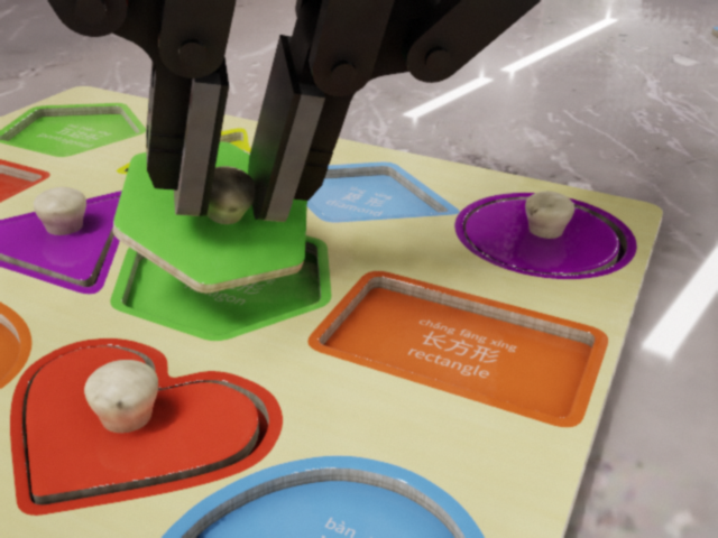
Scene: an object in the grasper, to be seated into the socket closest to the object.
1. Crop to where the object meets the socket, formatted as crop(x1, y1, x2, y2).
crop(0, 0, 430, 430)
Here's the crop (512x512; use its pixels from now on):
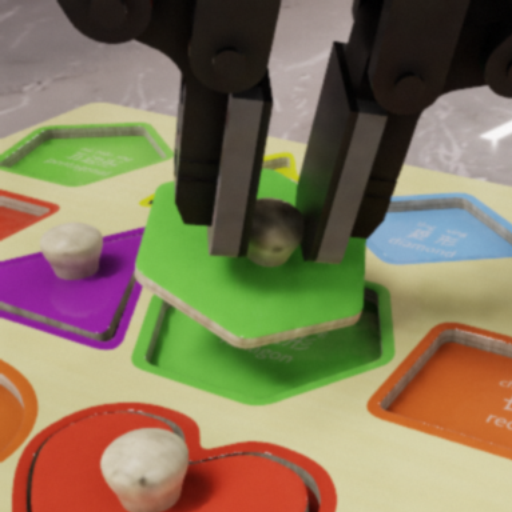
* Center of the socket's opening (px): (268, 323)
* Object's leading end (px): (256, 258)
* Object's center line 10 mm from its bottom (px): (263, 223)
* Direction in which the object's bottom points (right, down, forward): [-0.28, 0.65, 0.71]
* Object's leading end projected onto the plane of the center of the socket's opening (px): (260, 315)
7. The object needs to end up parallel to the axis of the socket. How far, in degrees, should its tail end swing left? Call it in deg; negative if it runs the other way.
12
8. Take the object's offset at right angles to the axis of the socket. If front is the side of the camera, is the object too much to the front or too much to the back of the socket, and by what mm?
Too much to the back, 3 mm.
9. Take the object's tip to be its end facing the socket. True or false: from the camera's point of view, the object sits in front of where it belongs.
False
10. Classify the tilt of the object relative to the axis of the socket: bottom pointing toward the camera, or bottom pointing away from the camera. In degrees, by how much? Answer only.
Away, 18°
